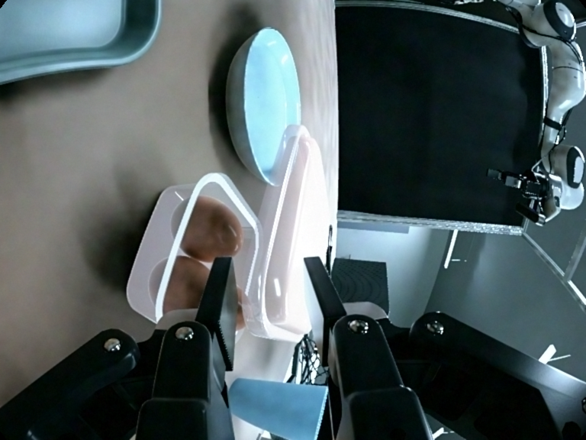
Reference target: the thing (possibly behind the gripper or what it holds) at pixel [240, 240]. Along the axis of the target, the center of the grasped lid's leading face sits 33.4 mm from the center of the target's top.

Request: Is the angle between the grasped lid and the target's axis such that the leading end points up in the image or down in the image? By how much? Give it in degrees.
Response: down, 0.9°

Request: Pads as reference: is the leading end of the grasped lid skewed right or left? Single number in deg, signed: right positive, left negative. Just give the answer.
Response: -68.3

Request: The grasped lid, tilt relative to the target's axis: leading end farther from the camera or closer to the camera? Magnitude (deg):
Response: 0.0°

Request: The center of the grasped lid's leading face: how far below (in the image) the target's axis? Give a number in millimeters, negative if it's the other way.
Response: -1
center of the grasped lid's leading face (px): x=293, y=245
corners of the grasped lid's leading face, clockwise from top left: x=291, y=105, x=317, y=214, x=295, y=343, x=228, y=329
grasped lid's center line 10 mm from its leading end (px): x=312, y=247
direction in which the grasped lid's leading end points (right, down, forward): [-0.96, -0.06, 0.26]
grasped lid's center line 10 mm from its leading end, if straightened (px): x=312, y=247
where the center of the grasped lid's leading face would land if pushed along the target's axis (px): x=238, y=239
